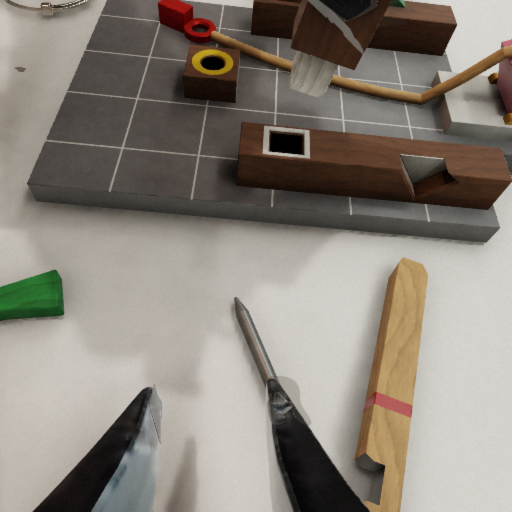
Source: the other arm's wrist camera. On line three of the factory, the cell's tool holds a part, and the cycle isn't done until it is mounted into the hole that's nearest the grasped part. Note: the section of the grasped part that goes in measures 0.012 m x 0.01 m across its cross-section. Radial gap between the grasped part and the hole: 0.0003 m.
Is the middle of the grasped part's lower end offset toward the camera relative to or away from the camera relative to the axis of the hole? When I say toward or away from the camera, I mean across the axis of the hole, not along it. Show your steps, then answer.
Lower end at x=304, y=85, hole at x=286, y=141
Gap along the axis ≈ 27.7 mm
Pushed straight in, it lands at x=291, y=148
Its miss has a component of 5.2 px toward the camera
Scale that way ≈ 1.82 px/mm
Offset = 5.2 / 1.82 = 2.9 mm
=> Toward
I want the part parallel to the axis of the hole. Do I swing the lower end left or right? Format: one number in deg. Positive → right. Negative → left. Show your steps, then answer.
Lower end at x=304, y=85
20 mm back along its center line: x=329, y=30
If it were straight, that would be at x=317, y=27
The difference has a component of 12.7 px right
At about 3.43 px/mm, that's 12.7 / 3.43 = 3.7 mm
Its back end leans asin(3.7 / 20) = 11° that way, so its lower end points left
=> 11
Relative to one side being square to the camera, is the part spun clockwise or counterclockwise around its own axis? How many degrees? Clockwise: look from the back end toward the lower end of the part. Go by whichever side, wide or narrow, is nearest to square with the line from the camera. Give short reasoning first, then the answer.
Across its lower end, its midline runs from x=289, y=80 to x=319, y=90
Square to the camera, that would run from x=290, y=79 to x=319, y=92
So it's rolled about 11° counterclockwise
=> 11° counterclockwise
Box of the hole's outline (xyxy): [268, 129, 303, 154]
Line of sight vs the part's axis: 56°
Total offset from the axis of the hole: 3.8 mm
